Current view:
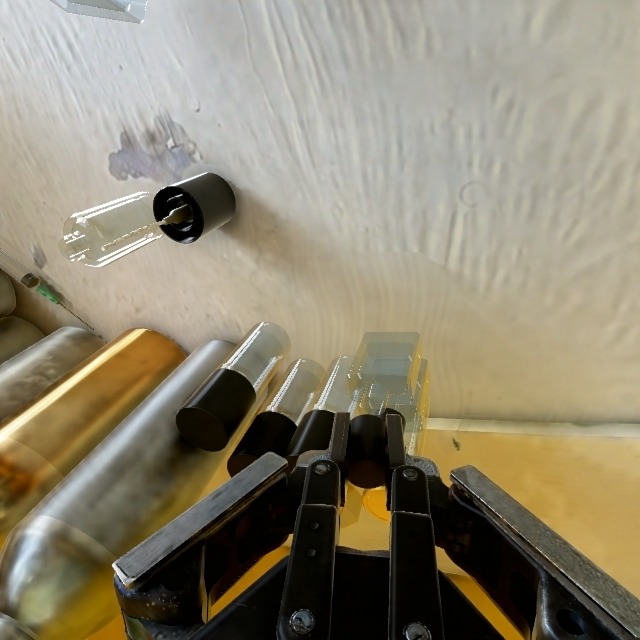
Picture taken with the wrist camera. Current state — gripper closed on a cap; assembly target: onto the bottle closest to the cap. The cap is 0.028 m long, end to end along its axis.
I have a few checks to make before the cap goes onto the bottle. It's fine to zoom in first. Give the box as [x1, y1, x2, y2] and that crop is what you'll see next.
[290, 370, 430, 510]
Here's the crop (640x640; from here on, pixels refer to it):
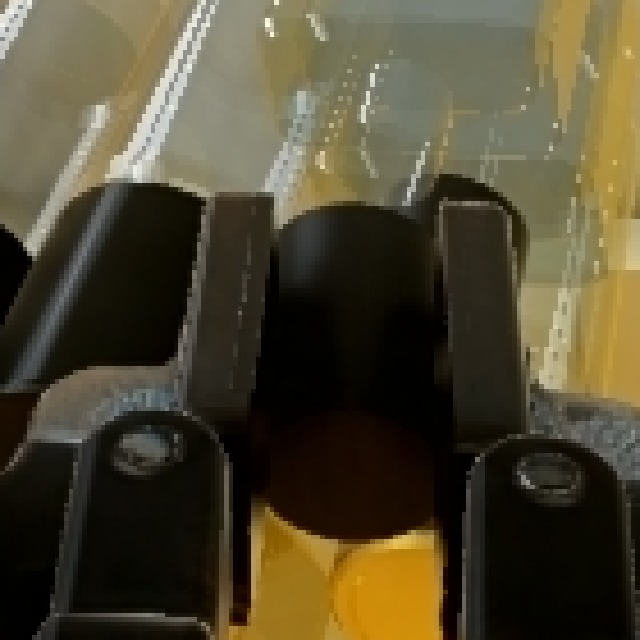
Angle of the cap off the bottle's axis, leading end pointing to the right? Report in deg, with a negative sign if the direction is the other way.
-11
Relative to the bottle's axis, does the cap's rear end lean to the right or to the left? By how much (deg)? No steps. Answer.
right, 11 degrees
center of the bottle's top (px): [383, 163]
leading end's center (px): [354, 269]
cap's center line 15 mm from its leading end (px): [352, 377]
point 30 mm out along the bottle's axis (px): [324, 356]
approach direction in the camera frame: [0.31, -0.49, 0.82]
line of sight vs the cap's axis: 45 degrees
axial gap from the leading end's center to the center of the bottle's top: 17.1 mm
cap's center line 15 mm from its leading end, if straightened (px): [323, 372]
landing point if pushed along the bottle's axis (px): [386, 164]
